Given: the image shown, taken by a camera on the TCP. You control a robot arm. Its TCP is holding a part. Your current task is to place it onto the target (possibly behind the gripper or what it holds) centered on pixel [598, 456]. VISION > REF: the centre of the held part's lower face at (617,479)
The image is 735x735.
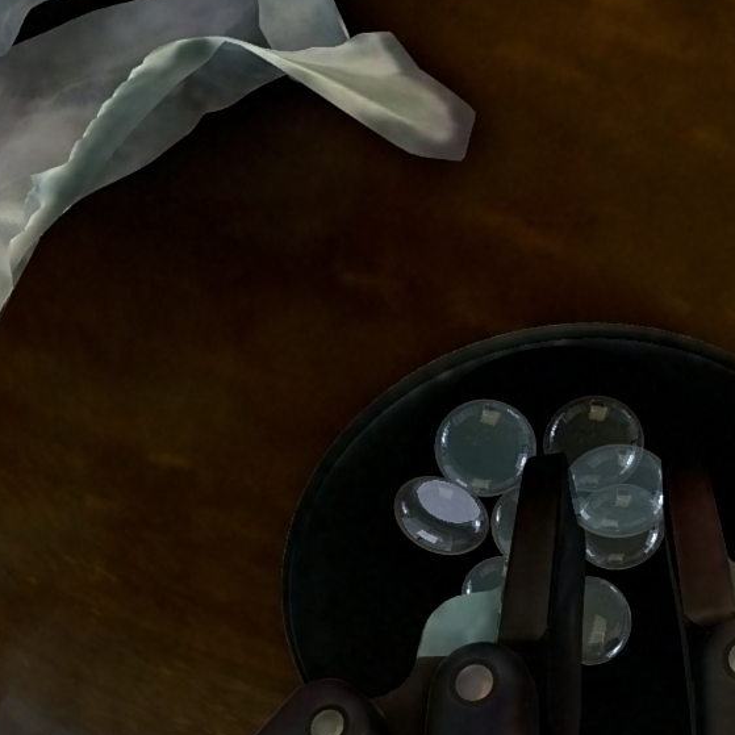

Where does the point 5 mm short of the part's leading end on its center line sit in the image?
(618,498)

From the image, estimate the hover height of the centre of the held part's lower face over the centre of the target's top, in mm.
4.6

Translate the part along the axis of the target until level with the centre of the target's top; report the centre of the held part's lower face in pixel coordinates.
(613,468)

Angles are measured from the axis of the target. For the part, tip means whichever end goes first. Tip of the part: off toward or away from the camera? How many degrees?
Toward, 12°

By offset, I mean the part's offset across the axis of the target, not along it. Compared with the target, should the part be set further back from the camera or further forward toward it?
Further forward

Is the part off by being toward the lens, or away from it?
Away from the lens, 3.2 mm.

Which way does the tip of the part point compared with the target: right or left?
Right

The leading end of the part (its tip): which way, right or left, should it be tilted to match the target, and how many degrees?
Left, 12°

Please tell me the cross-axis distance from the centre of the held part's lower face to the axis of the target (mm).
3.7
